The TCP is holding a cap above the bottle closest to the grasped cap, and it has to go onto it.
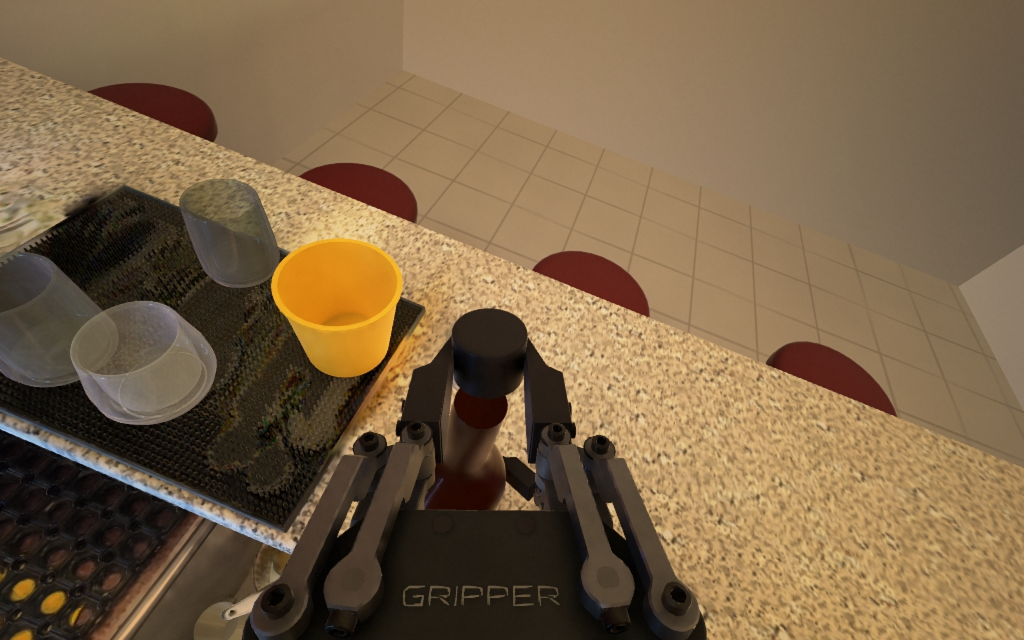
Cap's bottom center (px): (488, 371)
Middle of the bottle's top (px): (481, 402)
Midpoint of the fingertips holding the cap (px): (489, 336)
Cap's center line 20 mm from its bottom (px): (489, 337)
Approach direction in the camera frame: [-0.22, 0.60, 0.77]
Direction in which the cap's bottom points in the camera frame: [-0.06, 0.78, 0.62]
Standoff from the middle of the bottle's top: 37.3 mm
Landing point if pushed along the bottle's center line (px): (475, 408)
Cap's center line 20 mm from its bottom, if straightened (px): (497, 346)
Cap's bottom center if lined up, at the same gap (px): (495, 364)

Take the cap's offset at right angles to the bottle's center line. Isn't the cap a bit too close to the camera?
Yes

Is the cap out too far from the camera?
No

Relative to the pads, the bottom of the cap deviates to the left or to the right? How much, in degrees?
0 deg

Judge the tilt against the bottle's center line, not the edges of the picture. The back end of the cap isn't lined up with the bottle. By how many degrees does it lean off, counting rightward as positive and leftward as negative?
-12°

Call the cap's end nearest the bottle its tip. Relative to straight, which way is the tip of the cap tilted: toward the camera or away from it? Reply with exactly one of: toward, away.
toward

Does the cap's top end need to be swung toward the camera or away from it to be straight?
The top end needs to be swung toward the camera.
